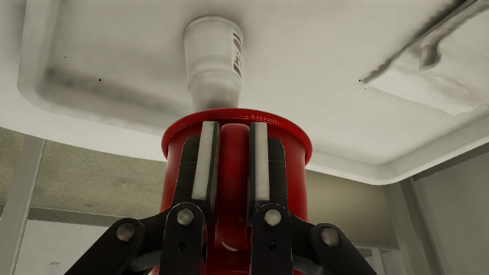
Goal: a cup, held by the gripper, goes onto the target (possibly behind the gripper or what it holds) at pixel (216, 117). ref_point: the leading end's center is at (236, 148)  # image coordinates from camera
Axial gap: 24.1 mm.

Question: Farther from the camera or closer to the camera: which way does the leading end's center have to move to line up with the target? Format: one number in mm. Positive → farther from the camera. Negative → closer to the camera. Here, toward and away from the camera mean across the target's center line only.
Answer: 0.3

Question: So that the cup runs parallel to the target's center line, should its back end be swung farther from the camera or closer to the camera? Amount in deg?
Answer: farther, 1.3°

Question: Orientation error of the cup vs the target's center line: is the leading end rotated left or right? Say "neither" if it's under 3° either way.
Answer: right

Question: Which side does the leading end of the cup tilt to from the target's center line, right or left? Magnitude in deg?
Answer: right, 5.3°
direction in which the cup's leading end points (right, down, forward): [0.03, -0.86, 0.52]
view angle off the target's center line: 56.8°
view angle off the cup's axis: 60.7°
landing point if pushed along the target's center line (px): (234, 116)
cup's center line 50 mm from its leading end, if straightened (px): (241, 228)
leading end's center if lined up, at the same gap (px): (217, 149)
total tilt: 5.5°
